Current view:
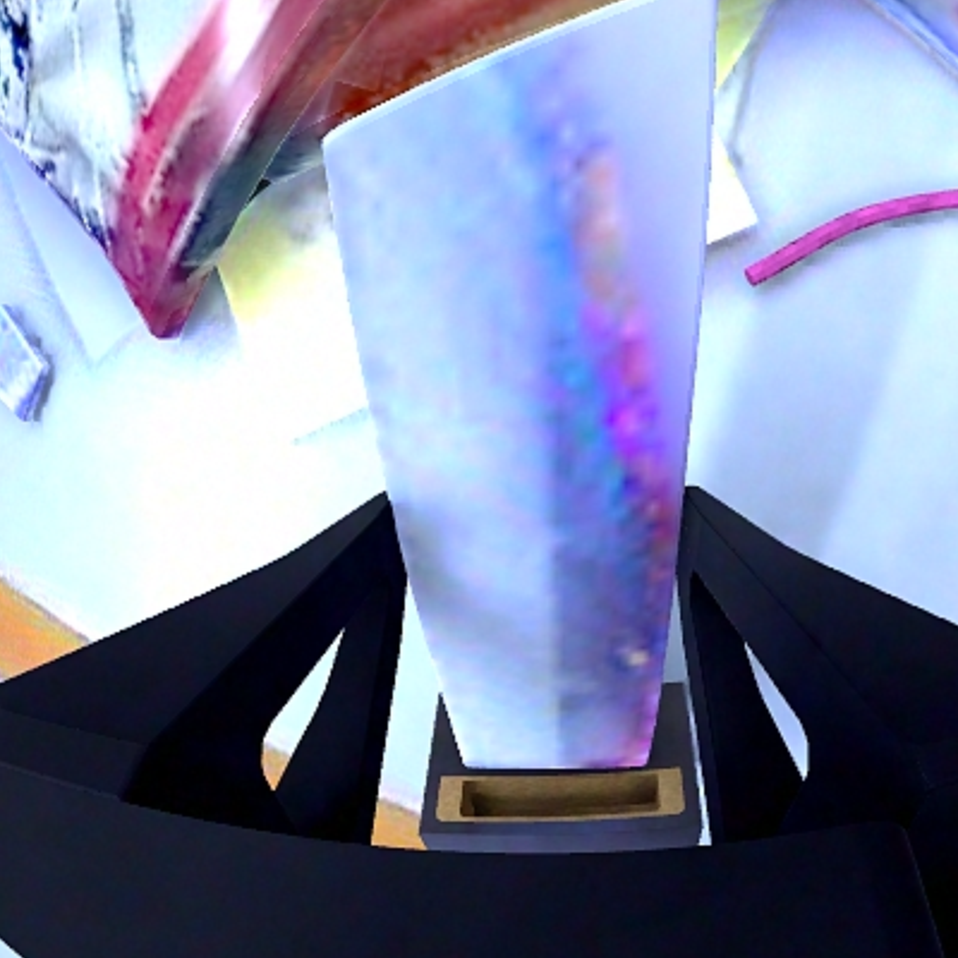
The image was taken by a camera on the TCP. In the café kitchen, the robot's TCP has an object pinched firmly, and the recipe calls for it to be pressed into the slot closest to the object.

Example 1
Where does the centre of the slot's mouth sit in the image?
[559, 798]

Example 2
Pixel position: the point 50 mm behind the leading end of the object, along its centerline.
[555, 626]

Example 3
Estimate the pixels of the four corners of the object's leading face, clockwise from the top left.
[465, 745], [645, 744], [647, 767], [463, 768]

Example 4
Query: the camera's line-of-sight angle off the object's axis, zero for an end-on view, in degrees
29°

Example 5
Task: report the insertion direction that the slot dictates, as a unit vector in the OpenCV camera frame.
[0.12, 0.87, 0.48]

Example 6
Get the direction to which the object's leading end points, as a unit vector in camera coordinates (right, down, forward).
[0.05, 0.88, 0.48]

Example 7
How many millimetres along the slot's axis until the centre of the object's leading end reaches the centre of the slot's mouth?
8.3 mm

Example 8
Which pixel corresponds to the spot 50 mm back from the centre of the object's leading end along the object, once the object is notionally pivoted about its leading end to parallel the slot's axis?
[534, 627]

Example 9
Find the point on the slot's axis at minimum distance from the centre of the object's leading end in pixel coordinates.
[556, 783]

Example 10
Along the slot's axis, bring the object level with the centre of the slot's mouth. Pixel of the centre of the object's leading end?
[558, 774]

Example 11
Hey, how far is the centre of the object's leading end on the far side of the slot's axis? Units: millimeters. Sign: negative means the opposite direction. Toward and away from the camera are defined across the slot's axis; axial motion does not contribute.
6.8

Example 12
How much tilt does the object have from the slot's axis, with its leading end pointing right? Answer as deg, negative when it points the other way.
-4

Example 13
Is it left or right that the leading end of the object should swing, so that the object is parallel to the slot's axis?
Right

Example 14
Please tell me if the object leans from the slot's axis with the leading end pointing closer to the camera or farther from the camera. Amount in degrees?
0°
